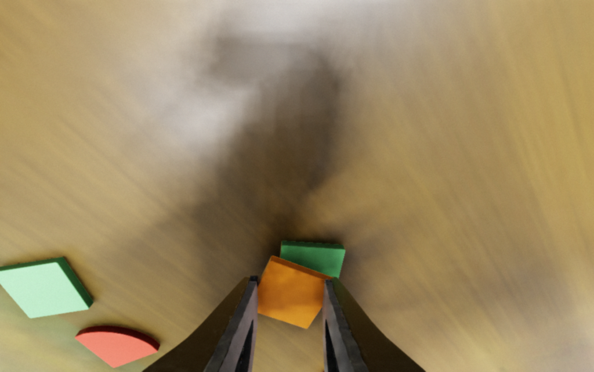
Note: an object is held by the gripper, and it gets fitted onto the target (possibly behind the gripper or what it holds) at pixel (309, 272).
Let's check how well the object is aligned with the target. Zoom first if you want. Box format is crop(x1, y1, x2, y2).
crop(170, 180, 350, 360)
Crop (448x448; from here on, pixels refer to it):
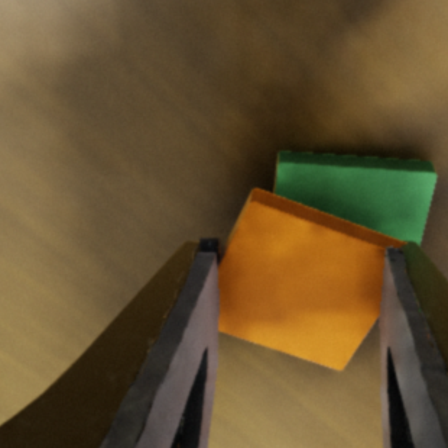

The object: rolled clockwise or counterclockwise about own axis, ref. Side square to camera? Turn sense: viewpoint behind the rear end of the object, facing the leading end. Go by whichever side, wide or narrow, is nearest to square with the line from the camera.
clockwise

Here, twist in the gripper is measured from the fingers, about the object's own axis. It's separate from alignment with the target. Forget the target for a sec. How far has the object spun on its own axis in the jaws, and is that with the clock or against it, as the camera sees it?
22 degrees with the clock

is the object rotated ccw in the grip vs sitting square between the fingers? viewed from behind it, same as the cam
no

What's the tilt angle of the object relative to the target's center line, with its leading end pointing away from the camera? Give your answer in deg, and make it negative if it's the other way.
+1

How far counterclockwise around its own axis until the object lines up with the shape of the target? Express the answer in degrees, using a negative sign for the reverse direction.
+17

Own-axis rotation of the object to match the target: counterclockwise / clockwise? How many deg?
17° counterclockwise

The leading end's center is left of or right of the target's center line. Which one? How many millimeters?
7.8 mm left

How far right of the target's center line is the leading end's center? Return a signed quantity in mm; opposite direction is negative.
-7.8

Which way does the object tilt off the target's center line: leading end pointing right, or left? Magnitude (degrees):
5° right

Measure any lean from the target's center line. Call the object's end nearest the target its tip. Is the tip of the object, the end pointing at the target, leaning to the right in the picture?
Yes

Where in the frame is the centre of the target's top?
(347, 231)

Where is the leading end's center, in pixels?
(300, 275)

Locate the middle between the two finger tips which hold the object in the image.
(300, 276)

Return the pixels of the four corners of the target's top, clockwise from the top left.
(277, 162), (439, 173), (409, 291), (262, 284)

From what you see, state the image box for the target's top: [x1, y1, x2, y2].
[262, 162, 439, 291]

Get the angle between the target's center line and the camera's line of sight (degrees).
44

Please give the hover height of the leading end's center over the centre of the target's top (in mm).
8.1

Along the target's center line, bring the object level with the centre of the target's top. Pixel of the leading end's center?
(298, 235)

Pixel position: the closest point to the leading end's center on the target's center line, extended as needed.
(353, 270)
